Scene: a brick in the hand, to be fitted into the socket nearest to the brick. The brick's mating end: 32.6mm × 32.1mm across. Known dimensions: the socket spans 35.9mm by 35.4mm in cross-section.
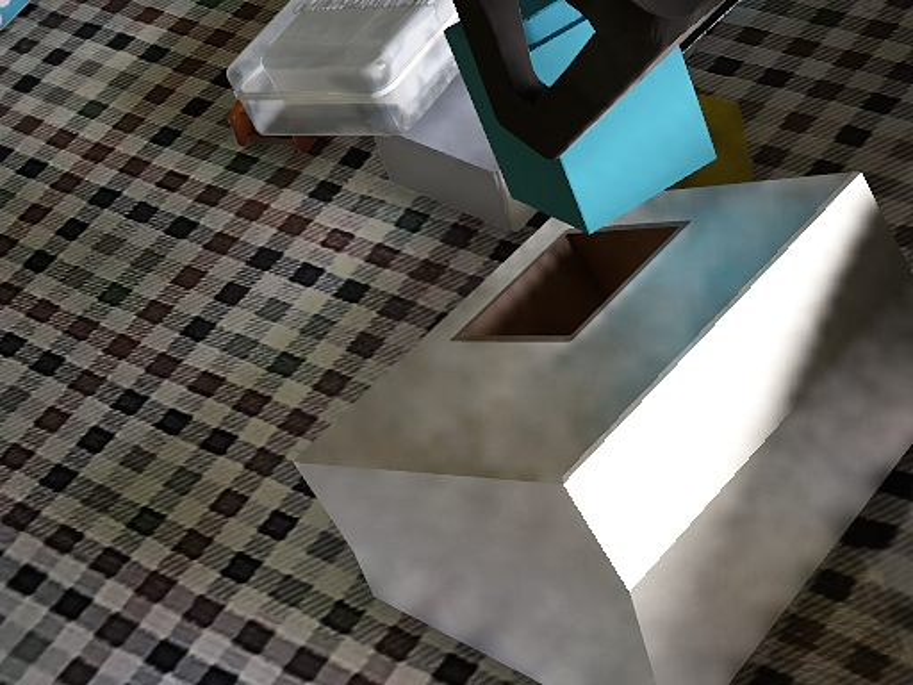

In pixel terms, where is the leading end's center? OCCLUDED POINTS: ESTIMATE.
(612, 178)
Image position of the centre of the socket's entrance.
(568, 281)
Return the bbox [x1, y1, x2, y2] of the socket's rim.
[458, 224, 682, 337]
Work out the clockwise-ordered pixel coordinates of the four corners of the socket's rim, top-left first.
(458, 337), (566, 233), (682, 224), (570, 335)
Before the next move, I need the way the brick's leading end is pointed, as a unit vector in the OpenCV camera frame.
[0.34, 0.82, 0.46]
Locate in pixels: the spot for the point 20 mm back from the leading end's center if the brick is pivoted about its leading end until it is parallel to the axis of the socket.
(565, 94)
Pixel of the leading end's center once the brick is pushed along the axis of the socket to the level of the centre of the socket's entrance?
(635, 219)
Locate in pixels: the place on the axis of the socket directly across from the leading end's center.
(544, 240)
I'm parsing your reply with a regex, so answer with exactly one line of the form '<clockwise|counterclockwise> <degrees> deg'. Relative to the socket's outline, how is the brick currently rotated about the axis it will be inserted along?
clockwise 15 deg
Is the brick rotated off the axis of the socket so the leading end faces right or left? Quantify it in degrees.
9 degrees left
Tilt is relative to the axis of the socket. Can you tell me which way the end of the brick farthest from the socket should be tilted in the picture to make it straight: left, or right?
Left
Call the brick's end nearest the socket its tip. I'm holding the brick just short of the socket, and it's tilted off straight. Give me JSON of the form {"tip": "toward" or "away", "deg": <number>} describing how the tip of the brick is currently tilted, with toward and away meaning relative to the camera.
{"tip": "away", "deg": 6}
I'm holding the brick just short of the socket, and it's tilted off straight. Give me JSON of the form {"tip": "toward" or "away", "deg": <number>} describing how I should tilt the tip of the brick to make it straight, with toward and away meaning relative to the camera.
{"tip": "toward", "deg": 6}
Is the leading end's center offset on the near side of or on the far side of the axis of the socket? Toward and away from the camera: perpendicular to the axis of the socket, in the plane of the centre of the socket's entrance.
far side
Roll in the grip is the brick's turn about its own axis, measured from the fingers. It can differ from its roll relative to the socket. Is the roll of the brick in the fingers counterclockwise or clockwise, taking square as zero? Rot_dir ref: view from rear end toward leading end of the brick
clockwise
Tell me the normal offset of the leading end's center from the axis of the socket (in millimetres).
21
